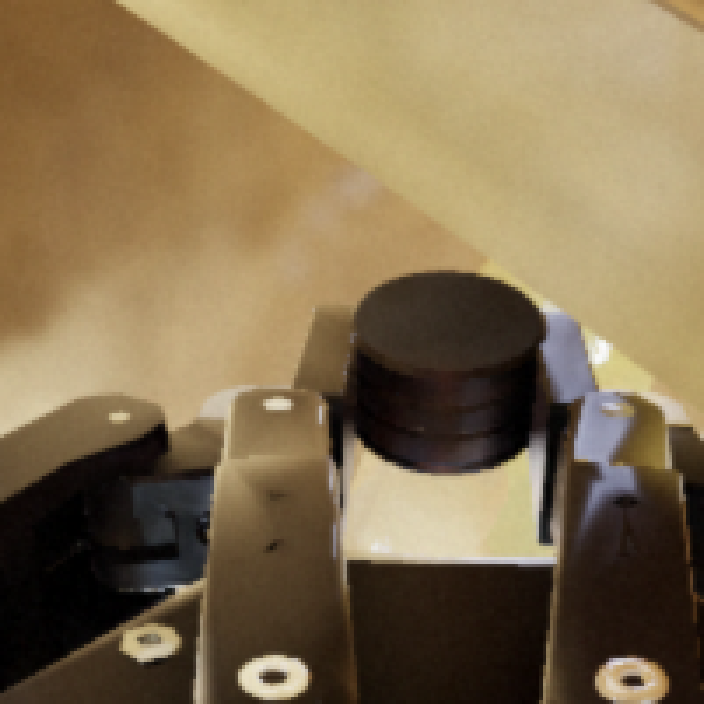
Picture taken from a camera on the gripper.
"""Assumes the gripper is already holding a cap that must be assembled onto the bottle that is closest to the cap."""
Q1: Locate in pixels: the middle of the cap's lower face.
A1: (444, 415)

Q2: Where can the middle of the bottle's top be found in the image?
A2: (436, 471)

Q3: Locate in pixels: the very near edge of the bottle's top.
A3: (412, 528)

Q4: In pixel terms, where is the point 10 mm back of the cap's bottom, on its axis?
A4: (446, 362)

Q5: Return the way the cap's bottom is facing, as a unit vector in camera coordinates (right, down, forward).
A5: [0.00, 0.84, 0.54]

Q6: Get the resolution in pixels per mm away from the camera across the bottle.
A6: 4.6

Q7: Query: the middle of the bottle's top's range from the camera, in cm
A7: 18.4 cm

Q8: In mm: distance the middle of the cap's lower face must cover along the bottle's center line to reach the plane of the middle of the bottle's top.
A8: 14 mm

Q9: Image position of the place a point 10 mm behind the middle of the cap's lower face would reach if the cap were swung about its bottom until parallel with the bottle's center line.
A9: (462, 373)

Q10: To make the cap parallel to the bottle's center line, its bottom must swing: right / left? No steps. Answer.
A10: left

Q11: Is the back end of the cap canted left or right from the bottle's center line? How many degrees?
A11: 16.2 degrees left

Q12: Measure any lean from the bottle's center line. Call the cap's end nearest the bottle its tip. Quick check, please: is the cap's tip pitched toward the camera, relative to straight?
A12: Yes

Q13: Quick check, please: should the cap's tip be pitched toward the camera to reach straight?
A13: No

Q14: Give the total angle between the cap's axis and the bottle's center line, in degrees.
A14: 18.3
